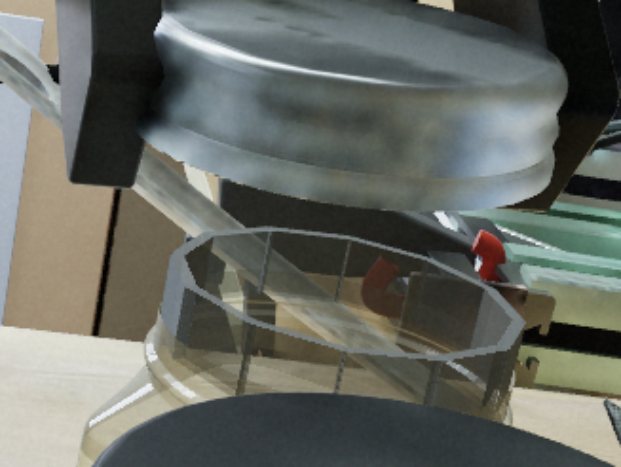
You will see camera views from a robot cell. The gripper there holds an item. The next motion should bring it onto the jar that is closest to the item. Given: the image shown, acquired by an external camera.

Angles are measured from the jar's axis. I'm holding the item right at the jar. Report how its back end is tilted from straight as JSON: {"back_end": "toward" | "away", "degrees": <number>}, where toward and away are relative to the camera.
{"back_end": "toward", "degrees": 3}
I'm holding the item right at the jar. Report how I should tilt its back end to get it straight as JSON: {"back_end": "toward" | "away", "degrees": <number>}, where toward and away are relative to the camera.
{"back_end": "away", "degrees": 3}
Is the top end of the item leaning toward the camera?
Yes
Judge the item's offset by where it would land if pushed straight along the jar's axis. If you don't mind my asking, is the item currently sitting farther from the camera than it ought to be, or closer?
farther
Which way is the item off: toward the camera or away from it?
Away from the camera, 1 mm.
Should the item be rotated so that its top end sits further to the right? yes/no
yes
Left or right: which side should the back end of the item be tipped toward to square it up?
Right
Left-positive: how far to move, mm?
-4 mm
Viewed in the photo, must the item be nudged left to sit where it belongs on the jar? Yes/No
No
